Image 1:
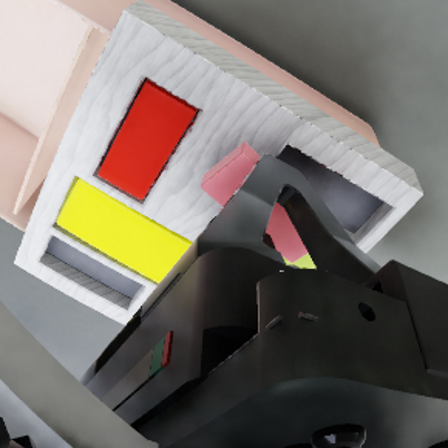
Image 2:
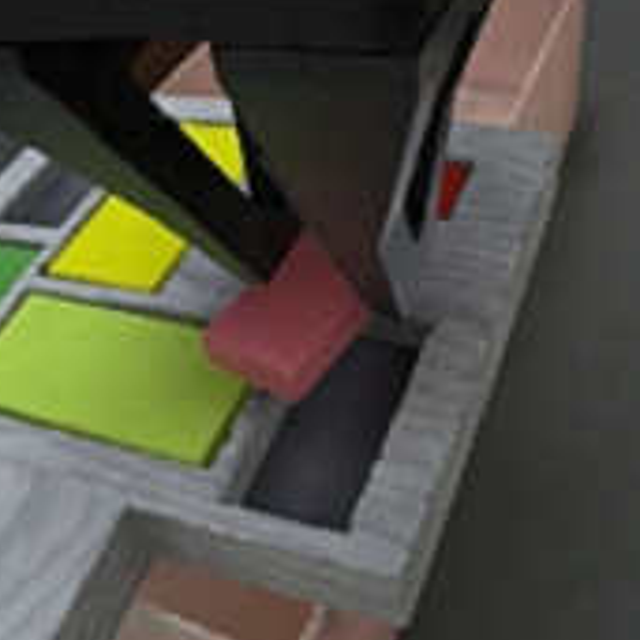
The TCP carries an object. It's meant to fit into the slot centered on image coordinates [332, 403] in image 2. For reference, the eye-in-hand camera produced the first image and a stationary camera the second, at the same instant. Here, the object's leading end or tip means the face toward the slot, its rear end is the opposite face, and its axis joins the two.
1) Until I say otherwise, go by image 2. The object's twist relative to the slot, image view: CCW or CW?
CW
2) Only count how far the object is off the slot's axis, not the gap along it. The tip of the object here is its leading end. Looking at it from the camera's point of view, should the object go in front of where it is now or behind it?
front
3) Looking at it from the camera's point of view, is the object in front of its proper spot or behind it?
behind
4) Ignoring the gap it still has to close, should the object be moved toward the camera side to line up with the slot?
Yes
